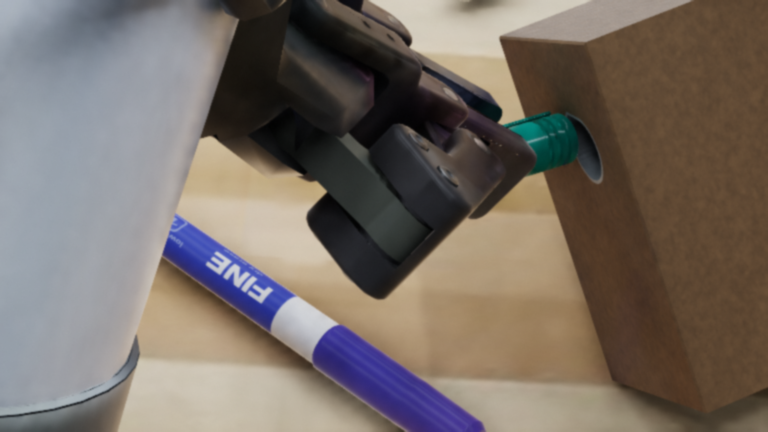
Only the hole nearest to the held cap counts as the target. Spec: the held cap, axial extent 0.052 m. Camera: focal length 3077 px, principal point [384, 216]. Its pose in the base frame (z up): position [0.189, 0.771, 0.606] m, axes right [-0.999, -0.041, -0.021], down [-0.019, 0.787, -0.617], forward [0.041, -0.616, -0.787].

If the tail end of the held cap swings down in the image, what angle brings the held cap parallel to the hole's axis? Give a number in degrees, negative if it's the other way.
3
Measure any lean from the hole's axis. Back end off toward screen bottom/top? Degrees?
Toward screen top, 3°
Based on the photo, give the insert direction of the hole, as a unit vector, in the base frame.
[-0.88, -0.48, 0.00]
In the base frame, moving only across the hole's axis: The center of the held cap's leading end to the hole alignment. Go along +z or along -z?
+z
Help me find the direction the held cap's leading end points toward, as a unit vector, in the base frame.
[-0.81, -0.54, -0.22]
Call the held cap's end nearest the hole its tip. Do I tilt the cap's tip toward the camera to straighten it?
Yes.
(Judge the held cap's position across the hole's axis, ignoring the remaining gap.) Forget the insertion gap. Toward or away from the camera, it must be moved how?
Toward the camera
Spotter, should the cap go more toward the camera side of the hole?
Yes
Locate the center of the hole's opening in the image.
[583, 146]
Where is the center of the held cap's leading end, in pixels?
[563, 135]
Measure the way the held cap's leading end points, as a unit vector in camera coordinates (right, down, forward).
[0.84, -0.27, 0.47]
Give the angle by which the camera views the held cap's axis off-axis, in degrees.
58
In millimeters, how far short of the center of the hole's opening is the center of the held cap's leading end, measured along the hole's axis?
1.6 mm
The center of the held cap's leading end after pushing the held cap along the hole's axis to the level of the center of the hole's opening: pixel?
[569, 133]
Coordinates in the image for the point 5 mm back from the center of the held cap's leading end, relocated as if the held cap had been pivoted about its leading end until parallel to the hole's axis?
[544, 142]
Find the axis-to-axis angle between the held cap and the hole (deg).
14
